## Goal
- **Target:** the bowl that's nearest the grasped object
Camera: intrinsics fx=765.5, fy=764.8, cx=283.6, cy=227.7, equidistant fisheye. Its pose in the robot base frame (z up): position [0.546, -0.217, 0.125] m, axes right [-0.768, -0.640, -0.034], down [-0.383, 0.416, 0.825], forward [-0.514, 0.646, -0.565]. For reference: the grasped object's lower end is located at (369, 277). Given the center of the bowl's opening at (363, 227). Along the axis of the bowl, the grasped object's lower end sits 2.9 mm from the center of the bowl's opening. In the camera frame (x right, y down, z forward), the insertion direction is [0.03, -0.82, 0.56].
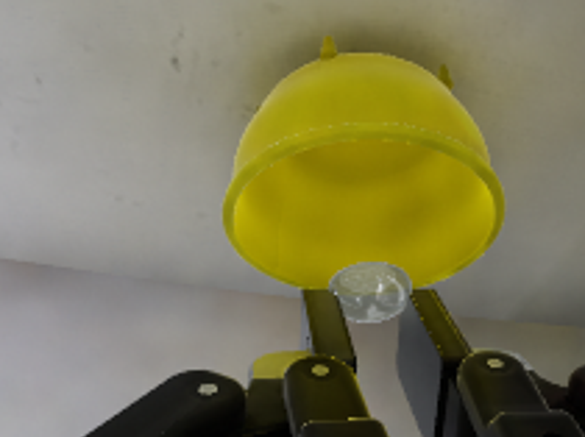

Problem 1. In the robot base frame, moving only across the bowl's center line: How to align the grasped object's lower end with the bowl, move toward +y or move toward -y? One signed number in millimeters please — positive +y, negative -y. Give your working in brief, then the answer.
Move to the right ≈ -0.8 mm, along [-0.70, -0.72, 0.00]
Move further from the camera ≈ -15.8 mm, along [-0.72, 0.70, 0.00]
y: -0.8 × -0.72 + -15.8 × 0.7 = -10.5 mm
Final answer: -10.5
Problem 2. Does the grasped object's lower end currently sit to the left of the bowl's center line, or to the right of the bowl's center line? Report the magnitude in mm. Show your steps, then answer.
Leading end at (369, 277), bowl at (363, 227)
Gap along the axis ≈ 2.9 mm
Pushed straight in, it lands at (368, 266)
Its miss has a component of 3.7 px to the right
Scale that way ≈ 4.63 px/mm
Offset = 3.7 / 4.63 = 0.8 mm
Final answer: Right, 0.8 mm
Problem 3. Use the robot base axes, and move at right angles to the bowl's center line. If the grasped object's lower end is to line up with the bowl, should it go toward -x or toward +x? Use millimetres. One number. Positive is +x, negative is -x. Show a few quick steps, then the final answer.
Move to the right ≈ -0.8 mm, along [-0.70, -0.72, 0.00]
Move further from the camera ≈ -15.8 mm, along [-0.72, 0.70, 0.00]
x: -0.8 × -0.7 + -15.8 × -0.72 = 11.9 mm
Final answer: 11.9
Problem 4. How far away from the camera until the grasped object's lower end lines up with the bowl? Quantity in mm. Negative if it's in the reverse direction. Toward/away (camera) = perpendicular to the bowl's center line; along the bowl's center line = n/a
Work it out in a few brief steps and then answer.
Leading end at (369, 277), bowl at (363, 227)
Gap along the axis ≈ 2.9 mm
Pushed straight in, it lands at (368, 266)
Its miss has a component of 39.7 px further from the camera
Scale that way ≈ 2.52 px/mm
Offset = 39.7 / 2.52 = 15.8 mm
Final answer: -15.8
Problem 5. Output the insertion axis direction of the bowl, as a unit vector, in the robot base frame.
[0.00, 0.00, -1.00]
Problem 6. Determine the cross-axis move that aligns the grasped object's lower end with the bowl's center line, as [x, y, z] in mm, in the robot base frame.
[11.9, -10.4, 0.0]
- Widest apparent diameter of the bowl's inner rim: 260 px
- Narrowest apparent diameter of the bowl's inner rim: 150 px
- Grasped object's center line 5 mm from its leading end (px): (370, 297)
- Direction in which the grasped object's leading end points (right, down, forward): [-0.02, -0.83, 0.55]
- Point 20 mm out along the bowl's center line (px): (366, 312)
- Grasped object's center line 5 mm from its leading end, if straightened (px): (369, 297)
